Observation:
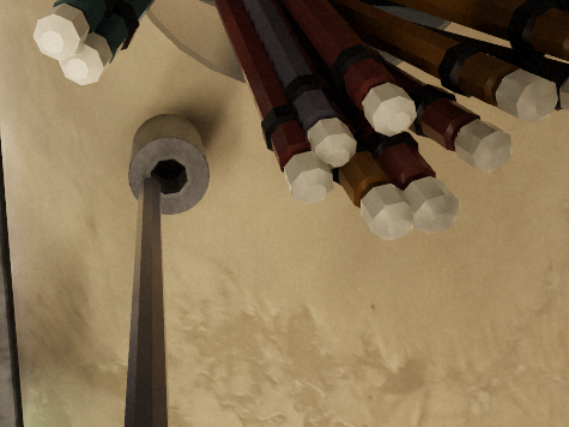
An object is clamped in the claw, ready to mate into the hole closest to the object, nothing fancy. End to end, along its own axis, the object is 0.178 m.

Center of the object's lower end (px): (149, 186)
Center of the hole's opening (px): (169, 176)
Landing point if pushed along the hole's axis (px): (149, 184)
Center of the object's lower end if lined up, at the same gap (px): (169, 178)
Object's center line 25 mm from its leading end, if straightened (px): (149, 211)
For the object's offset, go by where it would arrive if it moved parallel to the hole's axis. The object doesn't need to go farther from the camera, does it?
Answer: No, it doesn't.
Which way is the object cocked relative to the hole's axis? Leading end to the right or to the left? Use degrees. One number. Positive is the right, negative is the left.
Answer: 0
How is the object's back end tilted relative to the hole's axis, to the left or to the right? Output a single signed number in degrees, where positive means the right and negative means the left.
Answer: 0
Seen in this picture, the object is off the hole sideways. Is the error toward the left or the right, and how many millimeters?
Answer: Toward the left, 6 mm
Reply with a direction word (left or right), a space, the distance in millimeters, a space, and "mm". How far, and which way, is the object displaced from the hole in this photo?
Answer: left 6 mm
